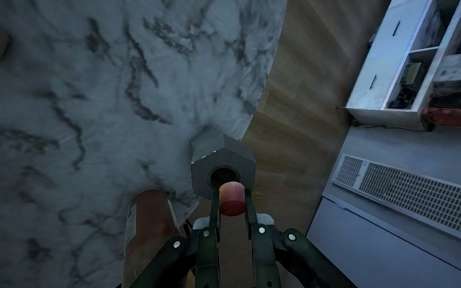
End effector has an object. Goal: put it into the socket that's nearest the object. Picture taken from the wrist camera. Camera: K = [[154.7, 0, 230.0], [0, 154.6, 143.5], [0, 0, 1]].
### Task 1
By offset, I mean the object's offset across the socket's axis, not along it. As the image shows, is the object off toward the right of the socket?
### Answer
Yes

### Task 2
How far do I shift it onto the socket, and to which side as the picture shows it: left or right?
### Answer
7.4 mm to the left

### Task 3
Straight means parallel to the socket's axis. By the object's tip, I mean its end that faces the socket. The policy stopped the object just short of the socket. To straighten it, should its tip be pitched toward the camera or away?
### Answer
Its tip should be pitched away from the camera.

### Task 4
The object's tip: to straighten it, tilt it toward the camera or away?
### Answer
Away, by 10°.
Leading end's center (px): [231, 190]
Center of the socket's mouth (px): [223, 179]
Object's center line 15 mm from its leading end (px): [233, 204]
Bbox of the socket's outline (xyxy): [210, 167, 237, 189]
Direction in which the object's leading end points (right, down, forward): [-0.06, -0.58, 0.81]
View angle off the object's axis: 52 degrees
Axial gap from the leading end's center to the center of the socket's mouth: 18.7 mm
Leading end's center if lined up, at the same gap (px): [224, 191]
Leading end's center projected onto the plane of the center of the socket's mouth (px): [230, 178]
